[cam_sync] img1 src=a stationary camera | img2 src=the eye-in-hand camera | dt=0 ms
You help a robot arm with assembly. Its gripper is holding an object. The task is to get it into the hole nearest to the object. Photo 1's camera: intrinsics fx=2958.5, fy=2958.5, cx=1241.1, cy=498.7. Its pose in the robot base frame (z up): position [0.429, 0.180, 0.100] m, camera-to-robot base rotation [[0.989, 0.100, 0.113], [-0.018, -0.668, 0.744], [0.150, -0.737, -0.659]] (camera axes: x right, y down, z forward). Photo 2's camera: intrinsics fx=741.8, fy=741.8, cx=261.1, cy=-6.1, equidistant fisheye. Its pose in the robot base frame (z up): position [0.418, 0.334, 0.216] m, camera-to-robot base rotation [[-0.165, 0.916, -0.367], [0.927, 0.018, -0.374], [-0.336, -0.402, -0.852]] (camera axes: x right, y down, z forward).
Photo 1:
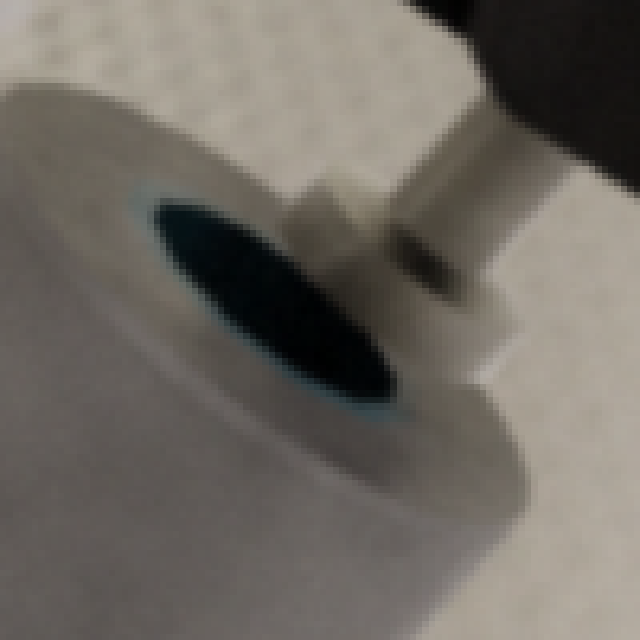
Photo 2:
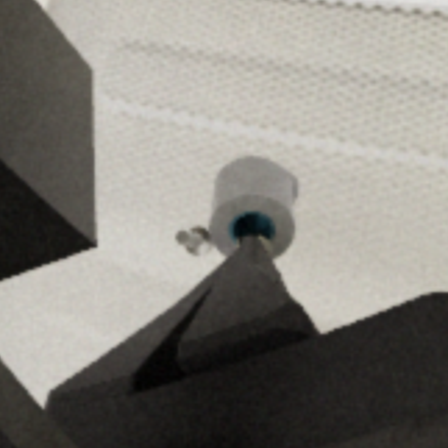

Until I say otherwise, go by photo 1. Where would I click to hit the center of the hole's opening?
[278, 302]

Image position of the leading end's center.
[382, 298]

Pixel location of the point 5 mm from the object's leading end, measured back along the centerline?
[472, 195]

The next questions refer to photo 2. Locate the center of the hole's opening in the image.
[252, 230]

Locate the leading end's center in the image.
[254, 243]

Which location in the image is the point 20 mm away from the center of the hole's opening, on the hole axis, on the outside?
[251, 275]

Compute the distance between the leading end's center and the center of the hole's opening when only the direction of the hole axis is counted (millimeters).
2.2 mm

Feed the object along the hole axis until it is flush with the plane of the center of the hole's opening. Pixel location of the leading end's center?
[254, 239]

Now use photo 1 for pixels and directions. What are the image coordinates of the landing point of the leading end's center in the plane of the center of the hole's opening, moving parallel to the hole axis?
[342, 342]

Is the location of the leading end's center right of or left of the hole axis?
Right

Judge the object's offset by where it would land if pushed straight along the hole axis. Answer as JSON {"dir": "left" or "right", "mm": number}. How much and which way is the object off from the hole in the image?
{"dir": "right", "mm": 2.5}
